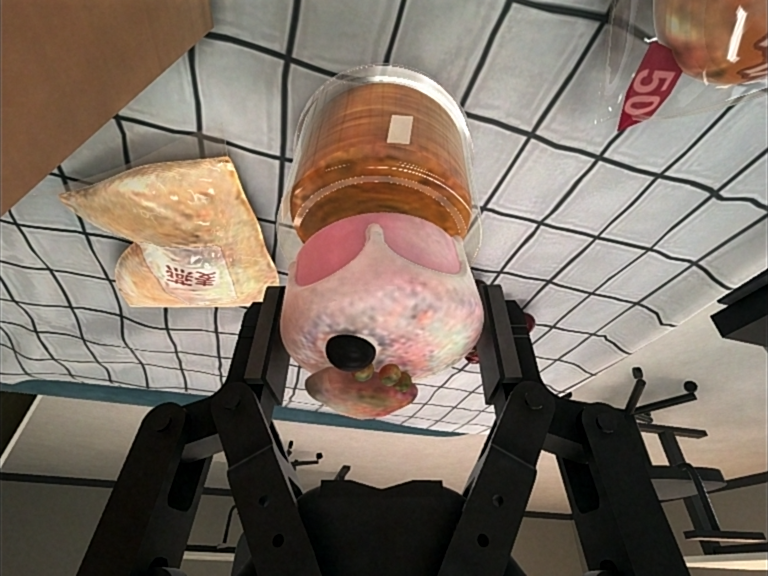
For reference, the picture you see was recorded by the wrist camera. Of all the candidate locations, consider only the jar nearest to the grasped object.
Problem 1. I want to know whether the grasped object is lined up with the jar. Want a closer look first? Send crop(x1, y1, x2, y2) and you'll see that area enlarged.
crop(180, 90, 590, 500)
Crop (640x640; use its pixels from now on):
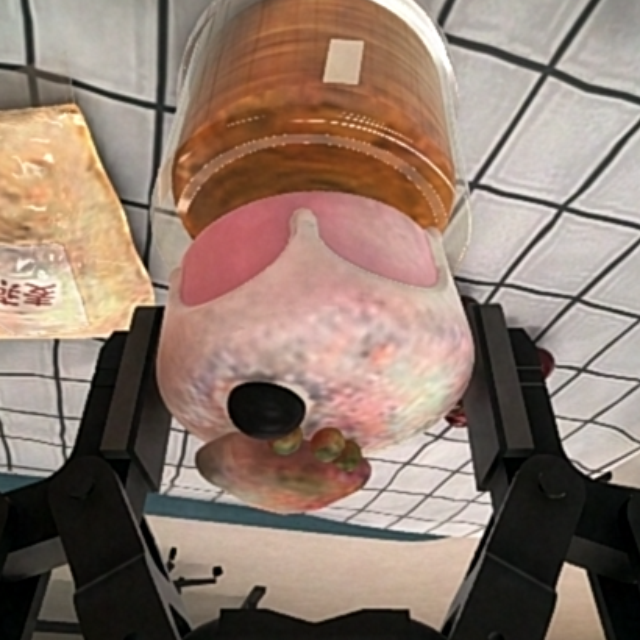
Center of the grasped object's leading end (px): (314,278)
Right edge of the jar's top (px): (468,255)
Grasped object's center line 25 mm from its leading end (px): (321,362)
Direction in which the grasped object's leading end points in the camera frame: [-0.07, -0.80, 0.59]
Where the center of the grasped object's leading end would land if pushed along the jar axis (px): (314,259)
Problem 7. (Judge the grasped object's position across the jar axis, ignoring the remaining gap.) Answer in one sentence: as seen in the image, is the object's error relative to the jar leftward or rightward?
Its error is rightward.
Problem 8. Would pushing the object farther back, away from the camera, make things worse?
Yes
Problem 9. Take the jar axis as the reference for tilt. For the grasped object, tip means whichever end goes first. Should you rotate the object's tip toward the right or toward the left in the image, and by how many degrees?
Toward the right, 6°
